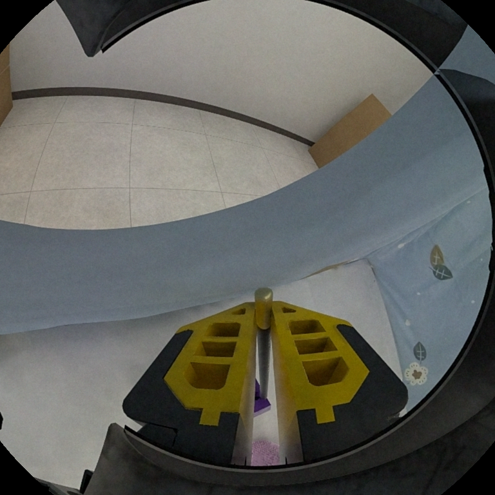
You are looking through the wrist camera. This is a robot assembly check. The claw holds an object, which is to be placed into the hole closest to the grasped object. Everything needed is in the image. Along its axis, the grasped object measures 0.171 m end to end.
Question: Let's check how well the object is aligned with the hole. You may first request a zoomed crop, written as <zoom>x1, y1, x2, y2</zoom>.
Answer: <zoom>230, 360, 330, 460</zoom>
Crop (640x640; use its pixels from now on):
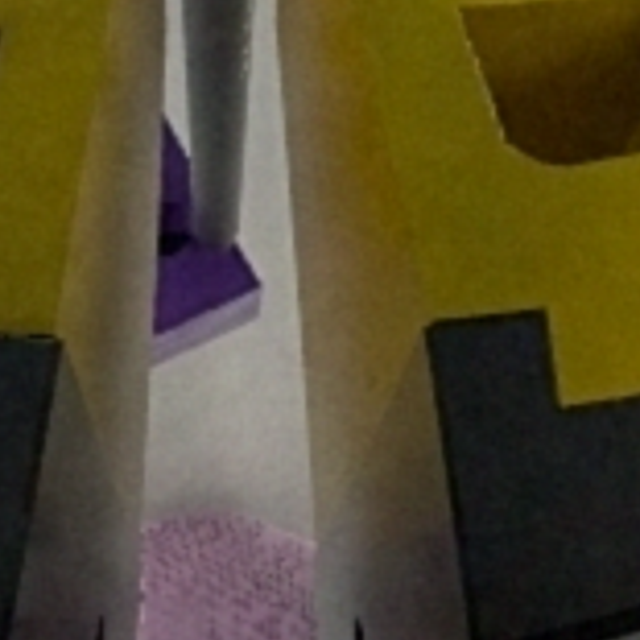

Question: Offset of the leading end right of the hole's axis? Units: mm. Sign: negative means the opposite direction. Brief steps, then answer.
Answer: Leading end at (216, 231), hole at (164, 227)
Gap along the axis ≈ 4.0 mm
Pushed straight in, it lands at (216, 236)
Its miss has a component of 52.0 px right
Scale that way ≈ 6.18 px/mm
Offset = 52.0 / 6.18 = 8.4 mm
Final answer: 8.4

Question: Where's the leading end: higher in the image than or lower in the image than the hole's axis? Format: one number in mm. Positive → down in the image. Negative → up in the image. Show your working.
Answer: Leading end at (216, 231), hole at (164, 227)
Gap along the axis ≈ 4.0 mm
Pushed straight in, it lands at (216, 236)
Its miss has a component of 10.8 px down in the image
Scale that way ≈ 5.59 px/mm
Offset = 10.8 / 5.59 = 1.9 mm
Final answer: 1.9

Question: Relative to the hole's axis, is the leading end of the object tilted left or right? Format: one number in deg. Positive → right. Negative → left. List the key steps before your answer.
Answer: Leading end at (216, 231)
50 mm back along its center line: (217, 149)
If it were straight, that would be at (213, 158)
The difference has a component of 4.2 px right
At about 7.79 px/mm, that's 4.2 / 7.79 = 0.5 mm
Its back end leans asin(0.5 / 50) = 1° that way, so its leading end points left
Final answer: -1

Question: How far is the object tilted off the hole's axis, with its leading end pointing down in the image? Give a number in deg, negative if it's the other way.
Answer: 1

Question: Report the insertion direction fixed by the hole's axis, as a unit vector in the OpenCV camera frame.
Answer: [0.07, 0.78, 0.63]

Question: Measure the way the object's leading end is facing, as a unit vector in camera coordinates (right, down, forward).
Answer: [0.06, 0.79, 0.61]

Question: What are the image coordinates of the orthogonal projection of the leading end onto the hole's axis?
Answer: (163, 222)
